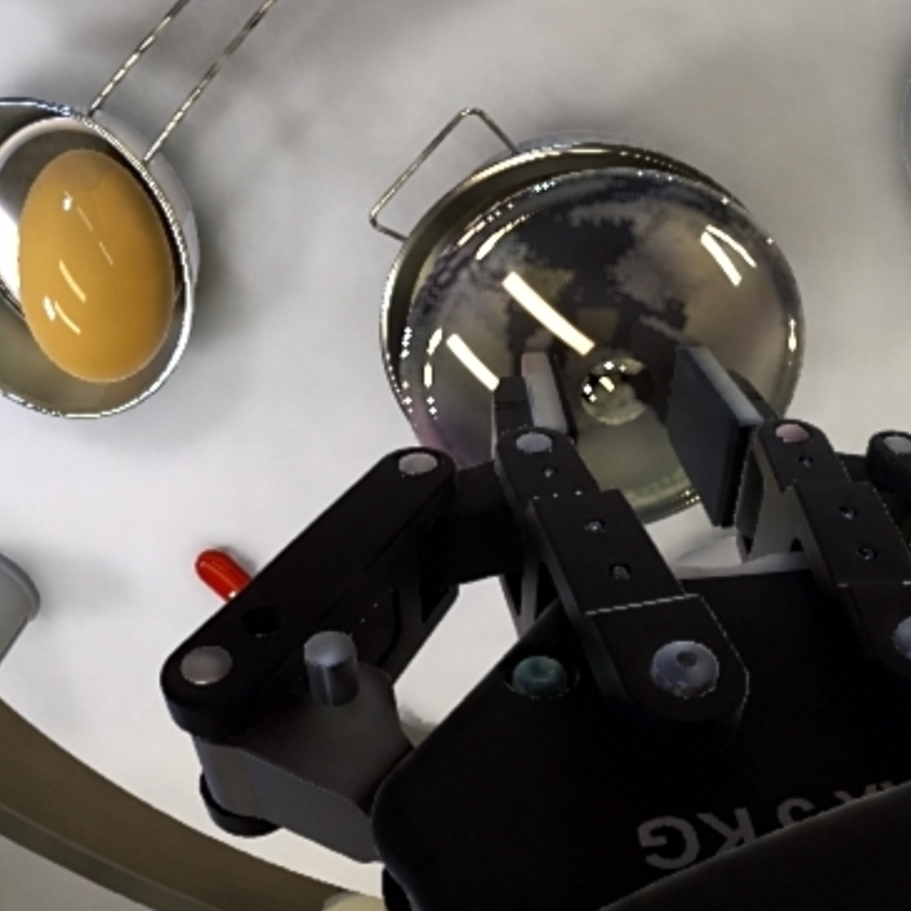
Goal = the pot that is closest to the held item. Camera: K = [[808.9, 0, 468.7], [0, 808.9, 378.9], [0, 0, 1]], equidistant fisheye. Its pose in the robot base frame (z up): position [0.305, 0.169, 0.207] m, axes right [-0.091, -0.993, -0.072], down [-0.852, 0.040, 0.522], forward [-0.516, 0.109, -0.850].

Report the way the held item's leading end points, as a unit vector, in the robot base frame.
[-0.02, 0.11, -0.99]

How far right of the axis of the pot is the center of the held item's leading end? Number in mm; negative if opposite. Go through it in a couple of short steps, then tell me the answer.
Leading end at (609, 370), pot at (587, 345)
Gap along the axis ≈ 14.3 mm
Pushed straight on, it lands at (605, 339)
Its miss has a component of 18.4 px right
Scale that way ≈ 4.23 px/mm
Offset = 18.4 / 4.23 = 4.3 mm
Final answer: 4.3

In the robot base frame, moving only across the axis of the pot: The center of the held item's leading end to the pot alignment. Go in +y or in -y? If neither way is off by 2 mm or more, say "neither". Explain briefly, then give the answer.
Move right ≈ -4.3 mm, along [0.10, -0.99, 0.00]
Move away from the camera ≈ 1.1 mm, along [-0.99, -0.10, 0.00]
y: -4.3 × -0.99 + 1.1 × -0.1 = 4.1 mm
Final answer: +y

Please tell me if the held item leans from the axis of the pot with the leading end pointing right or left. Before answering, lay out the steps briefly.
Leading end at (609, 370)
10 mm back along its center line: (618, 393)
If it were straight, that would be at (613, 395)
The difference has a component of 5.3 px right
At about 4.75 px/mm, that's 5.3 / 4.75 = 1.1 mm
Its tail end leans asin(1.1 / 10) = 6° that way, so its leading end points left
Final answer: left

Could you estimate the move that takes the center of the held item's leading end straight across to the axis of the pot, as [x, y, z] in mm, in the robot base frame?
[-1.5, 4.2, 0.0]

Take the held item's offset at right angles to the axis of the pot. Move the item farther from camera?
Yes

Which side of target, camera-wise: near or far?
Near.
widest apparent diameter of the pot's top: 410 px
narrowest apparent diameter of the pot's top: 361 px
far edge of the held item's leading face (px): (627, 525)
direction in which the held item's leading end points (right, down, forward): [-0.04, -0.50, 0.87]
